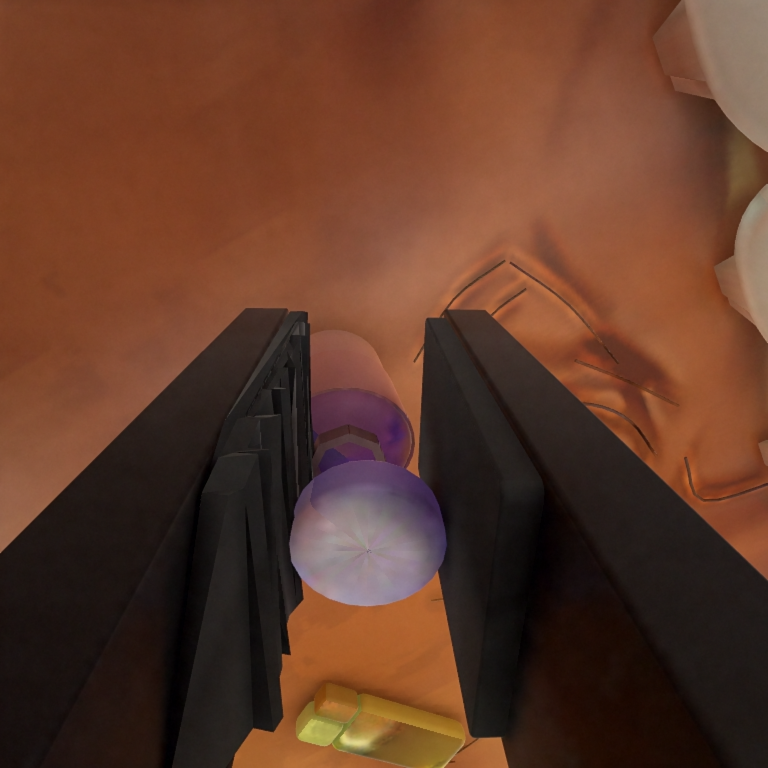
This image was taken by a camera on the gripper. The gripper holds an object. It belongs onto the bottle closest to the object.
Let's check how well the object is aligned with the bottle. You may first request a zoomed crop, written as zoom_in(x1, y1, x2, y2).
zoom_in(230, 270, 540, 580)
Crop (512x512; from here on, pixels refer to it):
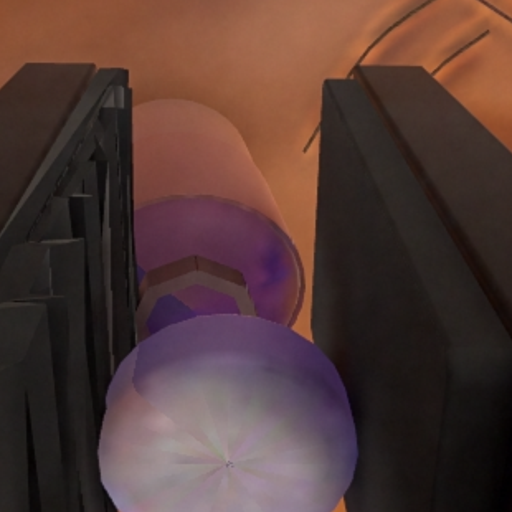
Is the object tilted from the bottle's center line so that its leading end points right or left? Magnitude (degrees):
Right, 5°
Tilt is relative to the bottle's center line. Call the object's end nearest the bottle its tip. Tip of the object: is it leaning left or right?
Right.
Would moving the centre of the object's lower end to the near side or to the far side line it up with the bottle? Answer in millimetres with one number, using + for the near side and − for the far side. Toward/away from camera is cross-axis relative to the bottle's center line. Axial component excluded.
-5.5
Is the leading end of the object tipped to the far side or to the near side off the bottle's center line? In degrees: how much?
Far side, 4°
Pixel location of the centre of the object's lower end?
(227, 405)
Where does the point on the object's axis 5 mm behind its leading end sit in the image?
(228, 443)
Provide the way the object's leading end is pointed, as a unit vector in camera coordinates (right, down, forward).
[-0.04, -0.28, 0.96]
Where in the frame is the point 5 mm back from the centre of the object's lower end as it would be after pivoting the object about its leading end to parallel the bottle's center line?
(234, 447)
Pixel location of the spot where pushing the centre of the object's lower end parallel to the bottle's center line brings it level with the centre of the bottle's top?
(205, 280)
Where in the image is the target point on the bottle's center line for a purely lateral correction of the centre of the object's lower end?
(213, 468)
